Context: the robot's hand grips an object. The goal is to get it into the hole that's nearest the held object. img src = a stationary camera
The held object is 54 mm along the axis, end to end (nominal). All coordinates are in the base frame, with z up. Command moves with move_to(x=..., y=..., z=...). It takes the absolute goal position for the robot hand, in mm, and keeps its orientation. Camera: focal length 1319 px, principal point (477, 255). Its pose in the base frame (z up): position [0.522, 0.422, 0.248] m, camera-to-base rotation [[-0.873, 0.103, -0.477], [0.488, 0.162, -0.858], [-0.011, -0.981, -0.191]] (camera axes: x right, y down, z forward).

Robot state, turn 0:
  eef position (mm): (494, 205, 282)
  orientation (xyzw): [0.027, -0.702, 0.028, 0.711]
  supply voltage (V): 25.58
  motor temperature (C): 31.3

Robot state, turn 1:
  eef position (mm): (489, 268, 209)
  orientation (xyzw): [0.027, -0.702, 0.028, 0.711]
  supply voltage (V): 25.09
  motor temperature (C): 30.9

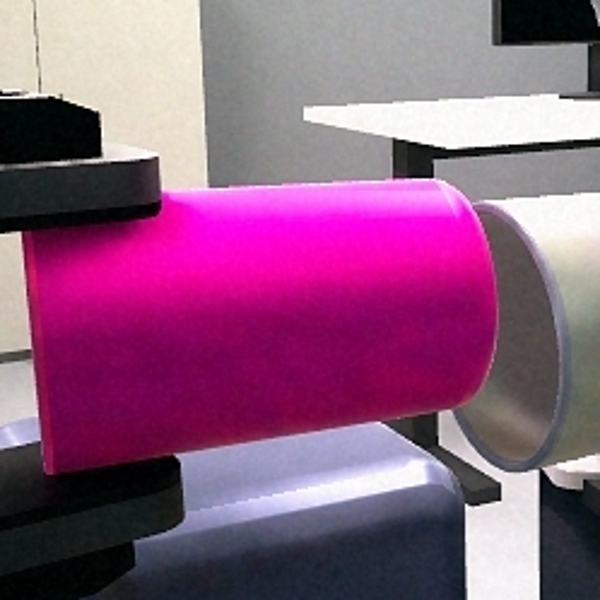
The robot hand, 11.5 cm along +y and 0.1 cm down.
move_to(x=489, y=383, z=208)
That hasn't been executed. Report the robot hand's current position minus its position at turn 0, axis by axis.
(-5, 63, -73)
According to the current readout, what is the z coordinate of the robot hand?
209 mm
